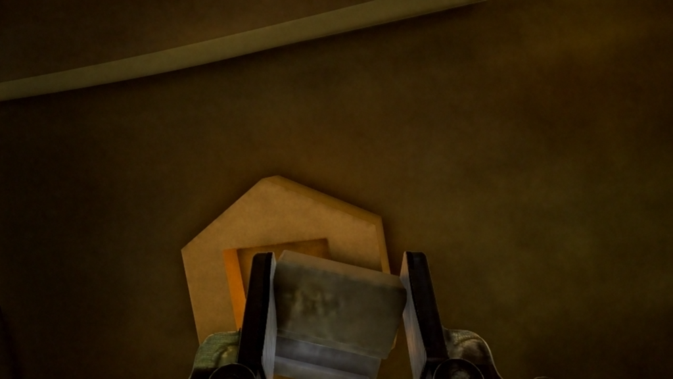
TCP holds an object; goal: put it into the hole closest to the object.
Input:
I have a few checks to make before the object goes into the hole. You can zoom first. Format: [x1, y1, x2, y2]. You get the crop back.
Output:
[140, 9, 510, 379]
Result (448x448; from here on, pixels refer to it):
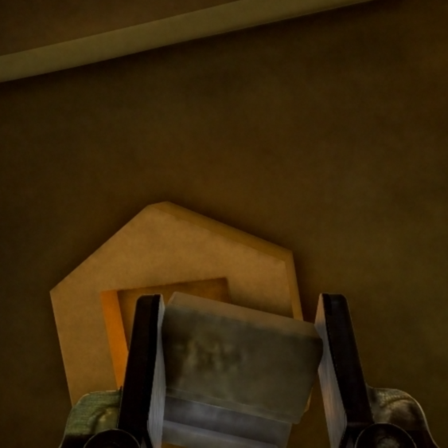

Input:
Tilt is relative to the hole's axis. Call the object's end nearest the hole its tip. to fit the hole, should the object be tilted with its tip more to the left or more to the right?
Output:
right

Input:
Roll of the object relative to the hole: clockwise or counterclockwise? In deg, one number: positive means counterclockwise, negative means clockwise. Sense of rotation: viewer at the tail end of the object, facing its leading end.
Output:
-23

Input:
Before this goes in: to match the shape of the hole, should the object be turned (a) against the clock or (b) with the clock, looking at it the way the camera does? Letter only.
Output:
a

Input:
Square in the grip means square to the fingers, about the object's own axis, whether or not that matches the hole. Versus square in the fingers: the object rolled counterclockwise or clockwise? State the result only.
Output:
Clockwise

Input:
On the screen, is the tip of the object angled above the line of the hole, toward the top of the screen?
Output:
No

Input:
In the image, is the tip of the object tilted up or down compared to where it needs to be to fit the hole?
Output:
down

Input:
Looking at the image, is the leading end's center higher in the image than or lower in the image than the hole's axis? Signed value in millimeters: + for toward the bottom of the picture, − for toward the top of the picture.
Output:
+2.5
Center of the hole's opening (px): (172,348)
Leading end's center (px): (228,374)
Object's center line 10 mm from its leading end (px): (228,387)
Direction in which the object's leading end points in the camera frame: [-0.01, -0.07, 1.00]
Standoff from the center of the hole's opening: 10.4 mm
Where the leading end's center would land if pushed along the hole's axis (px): (236,361)
